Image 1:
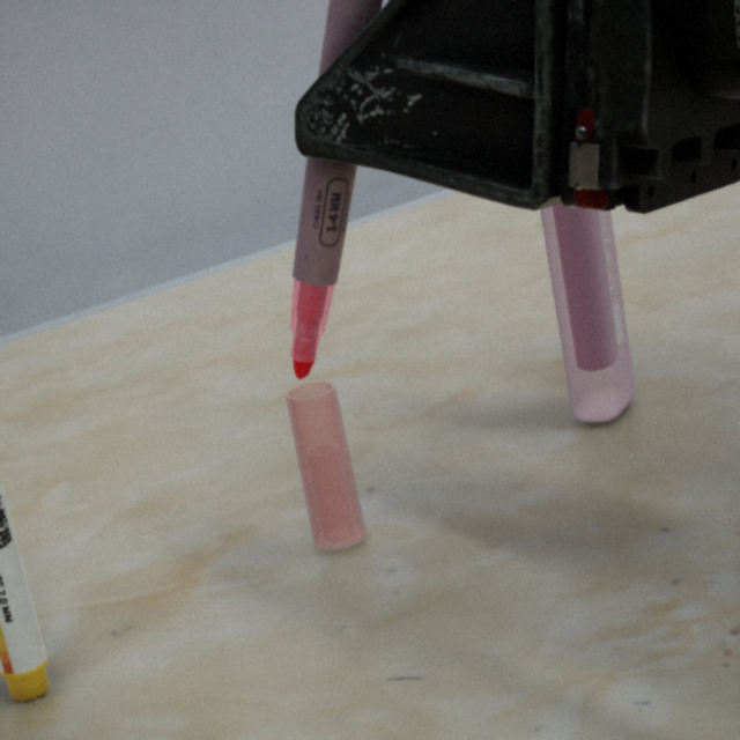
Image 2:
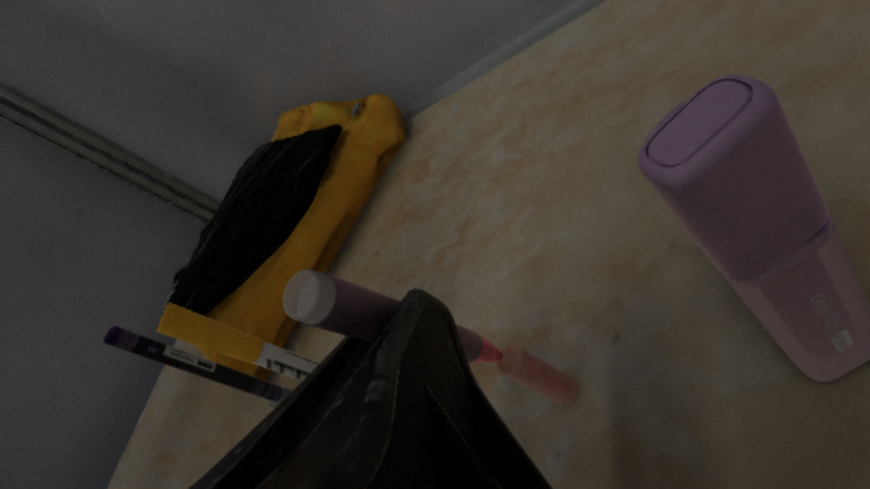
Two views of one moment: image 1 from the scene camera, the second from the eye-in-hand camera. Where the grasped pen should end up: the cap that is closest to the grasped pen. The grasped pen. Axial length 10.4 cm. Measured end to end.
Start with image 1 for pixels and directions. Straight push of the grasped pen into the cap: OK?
No. Tilt the grasped pen's tail end 18.4° left and 4.2° away from the camera, pivoting on its leading end. Shift the grasped pen 1.9 mm right. Then guide it straight in.
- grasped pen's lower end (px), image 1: [300, 379]
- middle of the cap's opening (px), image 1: [310, 390]
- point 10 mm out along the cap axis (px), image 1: [302, 352]
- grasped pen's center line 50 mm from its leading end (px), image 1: [329, 184]
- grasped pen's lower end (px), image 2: [499, 356]
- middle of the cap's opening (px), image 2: [509, 359]
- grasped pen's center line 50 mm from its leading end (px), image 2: [432, 335]
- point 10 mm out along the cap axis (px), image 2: [493, 351]
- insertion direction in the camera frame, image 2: [0.68, 0.46, 0.56]
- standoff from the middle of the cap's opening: 3.7 mm
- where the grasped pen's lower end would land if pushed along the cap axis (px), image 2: [504, 359]
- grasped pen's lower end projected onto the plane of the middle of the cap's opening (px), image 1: [303, 392]
